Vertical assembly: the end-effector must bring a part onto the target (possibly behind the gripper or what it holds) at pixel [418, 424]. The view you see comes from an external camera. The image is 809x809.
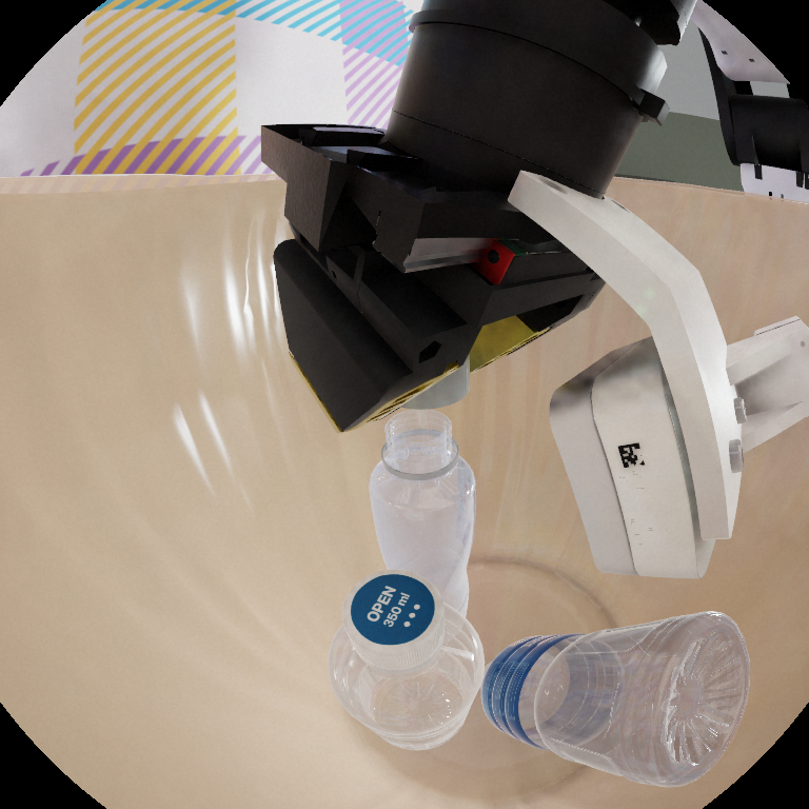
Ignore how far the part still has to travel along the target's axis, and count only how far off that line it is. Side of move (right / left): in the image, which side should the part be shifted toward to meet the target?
Left
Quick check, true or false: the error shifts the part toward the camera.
True
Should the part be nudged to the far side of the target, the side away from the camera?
Yes
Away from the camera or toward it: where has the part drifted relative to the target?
Toward it
